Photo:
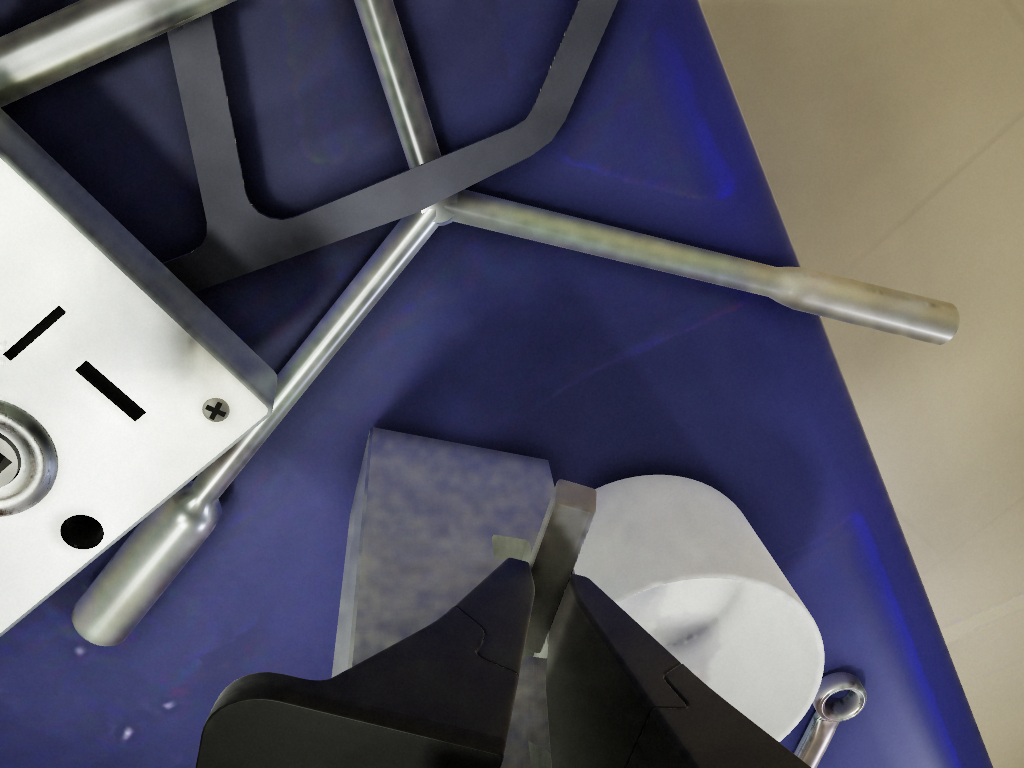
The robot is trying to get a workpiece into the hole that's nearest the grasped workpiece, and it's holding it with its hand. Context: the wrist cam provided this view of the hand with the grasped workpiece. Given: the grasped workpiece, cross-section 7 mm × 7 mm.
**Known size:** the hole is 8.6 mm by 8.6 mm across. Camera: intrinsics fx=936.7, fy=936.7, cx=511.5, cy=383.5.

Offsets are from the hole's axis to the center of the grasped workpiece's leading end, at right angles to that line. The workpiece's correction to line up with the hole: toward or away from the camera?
Away

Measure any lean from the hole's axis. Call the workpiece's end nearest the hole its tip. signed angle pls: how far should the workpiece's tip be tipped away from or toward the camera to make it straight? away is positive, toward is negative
-3.9°

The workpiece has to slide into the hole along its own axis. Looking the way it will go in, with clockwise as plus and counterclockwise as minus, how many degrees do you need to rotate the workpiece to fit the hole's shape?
-10.7°

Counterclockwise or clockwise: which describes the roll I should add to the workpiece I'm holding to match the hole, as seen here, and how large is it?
Counterclockwise, 10.7°.

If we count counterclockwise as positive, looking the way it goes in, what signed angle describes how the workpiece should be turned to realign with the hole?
10.7°
